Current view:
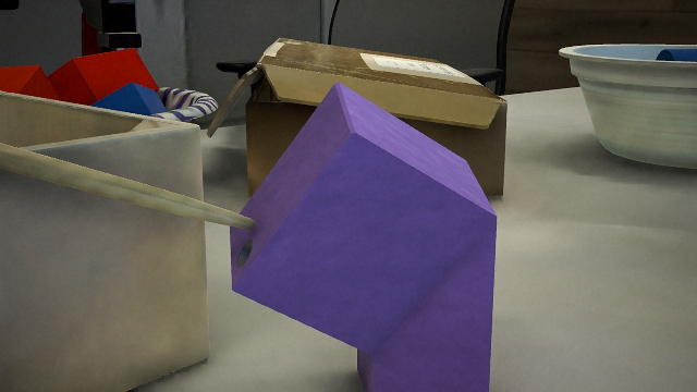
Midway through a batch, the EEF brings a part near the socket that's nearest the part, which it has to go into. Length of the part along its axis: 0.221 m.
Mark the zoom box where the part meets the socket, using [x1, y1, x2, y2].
[130, 140, 290, 300]
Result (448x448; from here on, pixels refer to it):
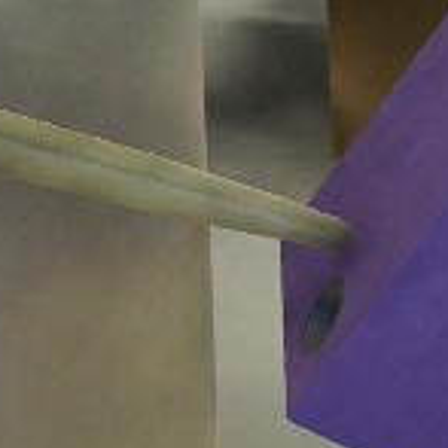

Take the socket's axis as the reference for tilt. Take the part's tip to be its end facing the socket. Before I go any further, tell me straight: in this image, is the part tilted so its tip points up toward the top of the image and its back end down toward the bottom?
Yes
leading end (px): [346, 236]
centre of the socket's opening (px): [323, 316]
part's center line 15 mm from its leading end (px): [159, 185]
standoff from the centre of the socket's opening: 1 mm
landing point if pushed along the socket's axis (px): [359, 243]
